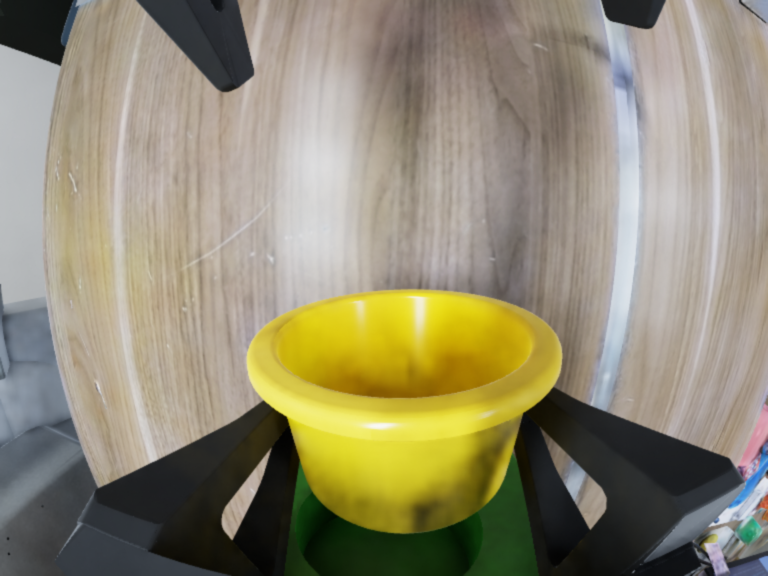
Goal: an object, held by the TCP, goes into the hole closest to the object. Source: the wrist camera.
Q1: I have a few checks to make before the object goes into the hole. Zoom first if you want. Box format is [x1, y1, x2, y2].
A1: [180, 196, 560, 576]
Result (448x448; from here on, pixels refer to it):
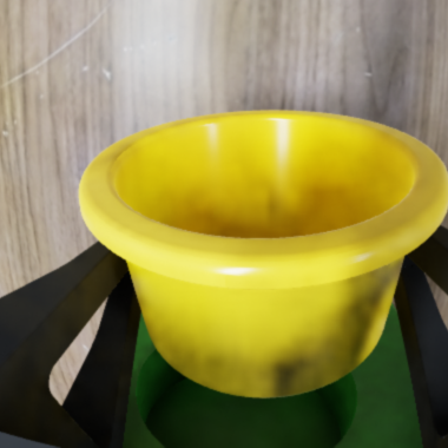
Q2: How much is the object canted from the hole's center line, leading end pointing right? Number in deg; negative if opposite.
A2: 4
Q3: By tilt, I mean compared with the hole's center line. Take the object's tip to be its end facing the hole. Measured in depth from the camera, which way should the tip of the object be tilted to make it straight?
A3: Toward the camera
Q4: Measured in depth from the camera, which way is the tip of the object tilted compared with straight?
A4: Away from the camera
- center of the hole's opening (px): (247, 385)
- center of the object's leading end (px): (265, 308)
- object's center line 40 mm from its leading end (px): (264, 183)
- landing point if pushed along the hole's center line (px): (257, 387)
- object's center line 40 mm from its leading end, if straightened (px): (277, 179)
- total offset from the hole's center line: 3.2 mm
